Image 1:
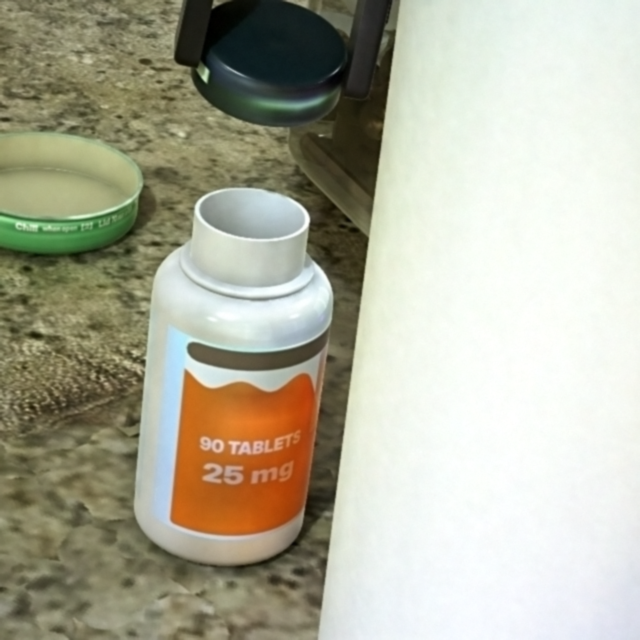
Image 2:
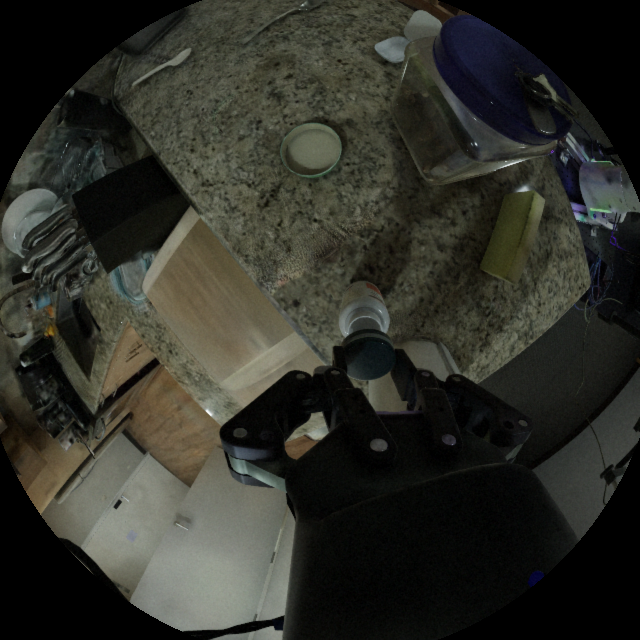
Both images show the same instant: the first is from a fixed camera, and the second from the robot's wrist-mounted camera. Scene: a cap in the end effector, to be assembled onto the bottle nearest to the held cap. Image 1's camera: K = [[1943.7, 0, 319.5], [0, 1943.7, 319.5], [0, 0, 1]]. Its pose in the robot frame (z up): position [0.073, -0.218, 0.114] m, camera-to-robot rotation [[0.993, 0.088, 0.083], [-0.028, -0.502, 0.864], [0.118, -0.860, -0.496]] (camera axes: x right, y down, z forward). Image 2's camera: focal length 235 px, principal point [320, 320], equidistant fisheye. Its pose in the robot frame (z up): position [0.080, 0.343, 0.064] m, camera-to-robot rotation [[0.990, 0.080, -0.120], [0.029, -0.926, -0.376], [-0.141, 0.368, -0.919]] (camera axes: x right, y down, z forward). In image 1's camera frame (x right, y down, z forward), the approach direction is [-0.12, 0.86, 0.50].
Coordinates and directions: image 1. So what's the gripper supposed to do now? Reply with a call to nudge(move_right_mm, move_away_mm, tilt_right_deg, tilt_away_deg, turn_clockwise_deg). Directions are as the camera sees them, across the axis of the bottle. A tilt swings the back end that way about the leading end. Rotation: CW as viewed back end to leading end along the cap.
nudge(0.6, -3.2, -4, 13, 0)
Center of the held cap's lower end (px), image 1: [265, 80]
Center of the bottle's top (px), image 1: [252, 213]
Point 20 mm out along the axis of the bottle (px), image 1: [259, 147]
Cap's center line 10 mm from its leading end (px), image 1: [271, 50]
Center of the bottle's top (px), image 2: [365, 332]
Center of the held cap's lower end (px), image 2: [366, 350]
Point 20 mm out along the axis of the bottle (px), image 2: [365, 342]
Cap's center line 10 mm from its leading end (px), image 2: [367, 359]
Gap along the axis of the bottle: 38.1 mm
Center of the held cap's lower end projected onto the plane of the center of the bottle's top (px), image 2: [365, 329]
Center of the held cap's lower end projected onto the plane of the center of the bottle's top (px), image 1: [250, 208]
